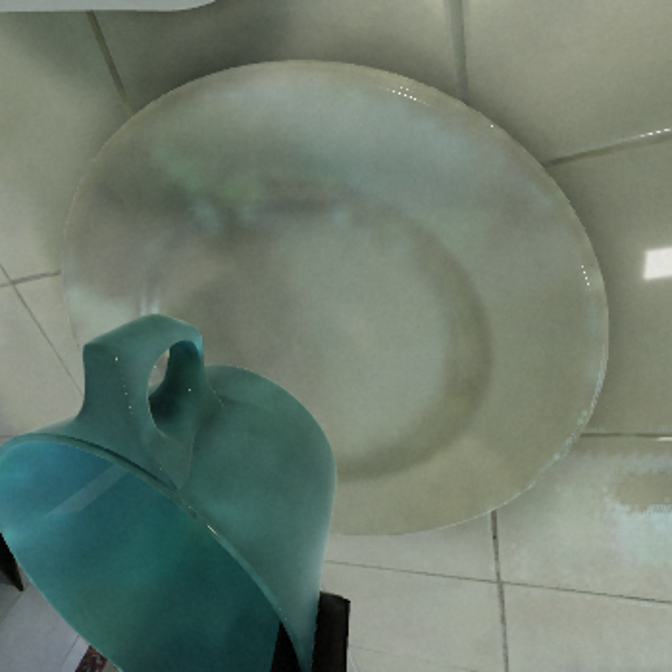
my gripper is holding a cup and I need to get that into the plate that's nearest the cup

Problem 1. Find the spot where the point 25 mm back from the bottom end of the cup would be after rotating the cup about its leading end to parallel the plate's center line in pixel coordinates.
(221, 500)
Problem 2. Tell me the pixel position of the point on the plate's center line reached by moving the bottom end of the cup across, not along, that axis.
(264, 436)
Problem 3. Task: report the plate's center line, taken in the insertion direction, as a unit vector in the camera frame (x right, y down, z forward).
[0.32, -0.57, 0.75]
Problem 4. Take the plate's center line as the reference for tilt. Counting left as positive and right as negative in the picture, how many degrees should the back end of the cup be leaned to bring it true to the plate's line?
-9.3°
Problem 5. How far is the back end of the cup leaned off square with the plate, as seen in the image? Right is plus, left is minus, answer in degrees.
-9.3°
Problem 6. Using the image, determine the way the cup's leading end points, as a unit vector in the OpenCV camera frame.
[0.45, -0.47, 0.76]
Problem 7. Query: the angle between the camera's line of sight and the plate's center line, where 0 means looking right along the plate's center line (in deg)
40.8
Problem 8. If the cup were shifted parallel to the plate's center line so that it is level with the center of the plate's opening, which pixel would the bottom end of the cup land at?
(276, 384)
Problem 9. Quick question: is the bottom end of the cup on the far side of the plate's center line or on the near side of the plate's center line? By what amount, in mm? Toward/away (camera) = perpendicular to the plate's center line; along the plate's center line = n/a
8 mm to the far side
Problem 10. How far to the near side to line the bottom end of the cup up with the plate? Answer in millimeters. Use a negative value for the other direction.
8
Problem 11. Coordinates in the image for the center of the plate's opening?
(291, 375)
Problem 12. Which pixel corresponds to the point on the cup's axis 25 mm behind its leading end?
(211, 492)
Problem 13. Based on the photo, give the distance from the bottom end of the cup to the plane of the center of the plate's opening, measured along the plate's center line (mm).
36
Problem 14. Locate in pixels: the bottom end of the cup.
(248, 444)
